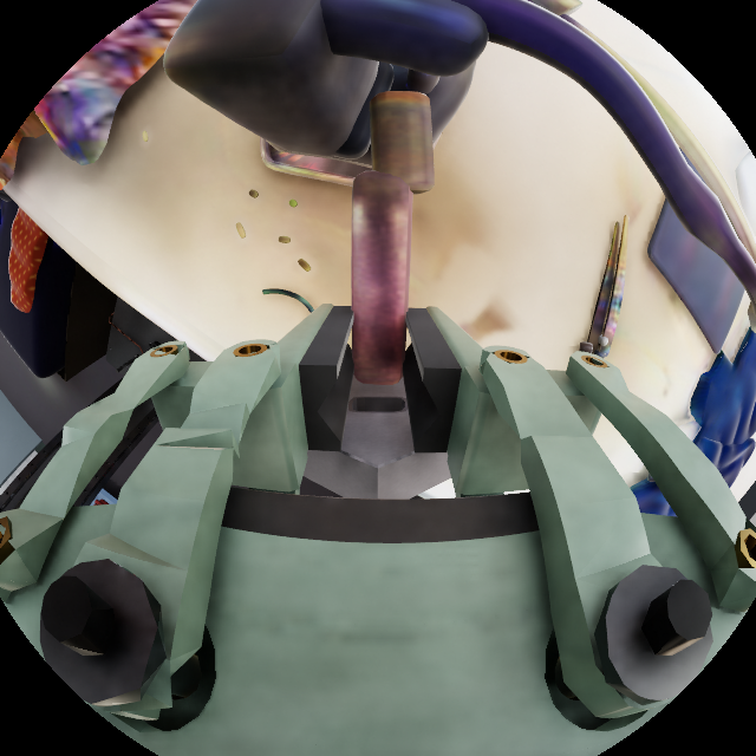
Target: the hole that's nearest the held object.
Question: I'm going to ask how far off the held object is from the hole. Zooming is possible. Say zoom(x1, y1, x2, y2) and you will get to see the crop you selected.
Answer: zoom(190, 130, 510, 450)
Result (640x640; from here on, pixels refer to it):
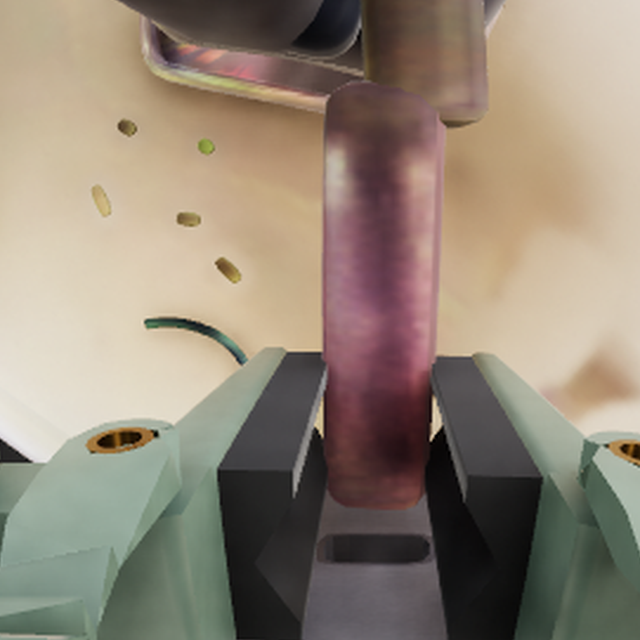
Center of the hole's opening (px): x=376, y=548
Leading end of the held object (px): x=378, y=504
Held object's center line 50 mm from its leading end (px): x=383, y=219
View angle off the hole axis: 58 degrees
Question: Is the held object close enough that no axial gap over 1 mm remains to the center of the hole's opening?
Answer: No
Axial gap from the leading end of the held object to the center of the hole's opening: 6 mm
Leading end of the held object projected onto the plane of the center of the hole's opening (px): x=378, y=534
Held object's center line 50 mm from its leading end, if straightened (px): x=380, y=219
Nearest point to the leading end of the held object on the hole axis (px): x=376, y=518
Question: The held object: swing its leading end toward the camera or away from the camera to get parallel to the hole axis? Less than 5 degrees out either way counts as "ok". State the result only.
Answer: ok
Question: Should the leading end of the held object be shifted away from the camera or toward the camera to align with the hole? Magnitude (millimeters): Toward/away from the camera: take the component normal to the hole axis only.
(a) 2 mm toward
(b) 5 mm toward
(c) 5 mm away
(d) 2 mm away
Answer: b
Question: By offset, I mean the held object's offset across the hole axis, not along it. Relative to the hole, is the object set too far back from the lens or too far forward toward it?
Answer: Too far back from the lens, 5 mm.
